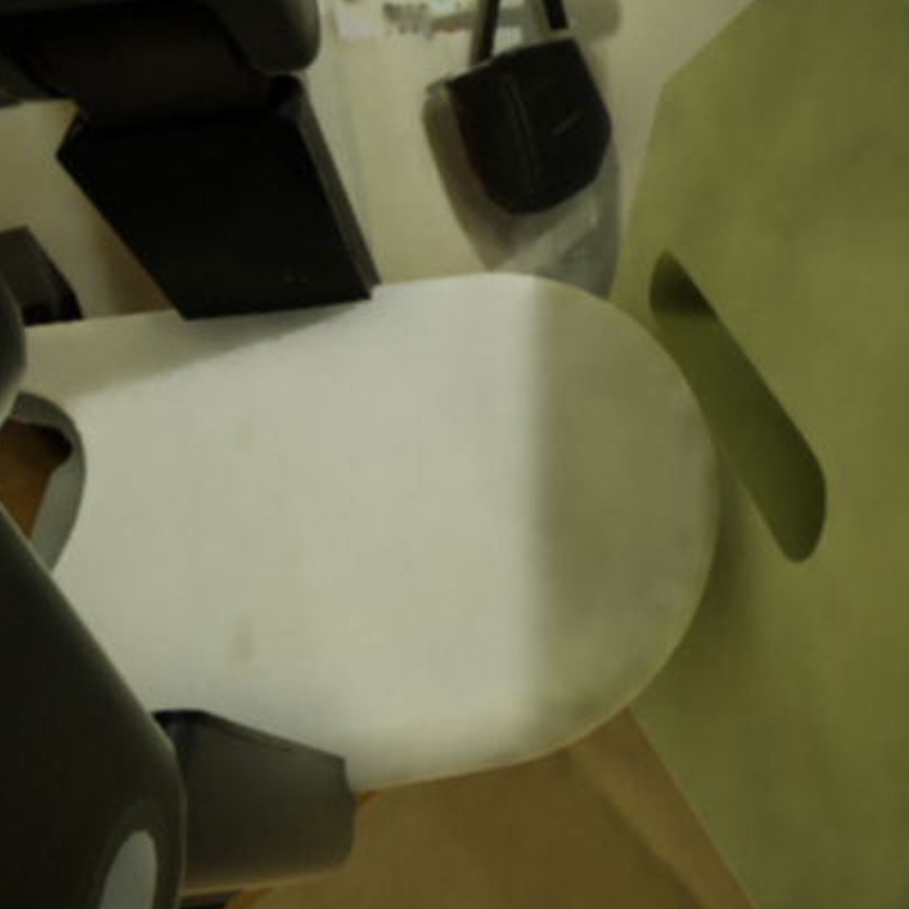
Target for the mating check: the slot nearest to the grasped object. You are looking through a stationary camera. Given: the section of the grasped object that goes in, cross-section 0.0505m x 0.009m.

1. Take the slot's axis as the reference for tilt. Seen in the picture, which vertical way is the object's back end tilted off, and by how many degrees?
Down, 12°
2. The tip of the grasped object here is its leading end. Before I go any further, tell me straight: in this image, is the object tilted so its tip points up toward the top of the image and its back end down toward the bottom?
Yes
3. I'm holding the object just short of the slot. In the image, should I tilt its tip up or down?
Down
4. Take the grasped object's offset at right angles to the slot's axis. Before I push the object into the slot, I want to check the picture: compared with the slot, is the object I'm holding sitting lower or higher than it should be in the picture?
lower
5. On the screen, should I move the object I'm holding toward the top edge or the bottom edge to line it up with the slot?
top
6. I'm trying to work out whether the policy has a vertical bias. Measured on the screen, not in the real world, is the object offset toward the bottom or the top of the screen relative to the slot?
Bottom
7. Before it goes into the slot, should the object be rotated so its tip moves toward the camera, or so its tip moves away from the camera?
It should be rotated so its tip moves away from the camera.
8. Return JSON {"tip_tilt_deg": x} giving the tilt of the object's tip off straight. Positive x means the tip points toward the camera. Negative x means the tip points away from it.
{"tip_tilt_deg": 10}
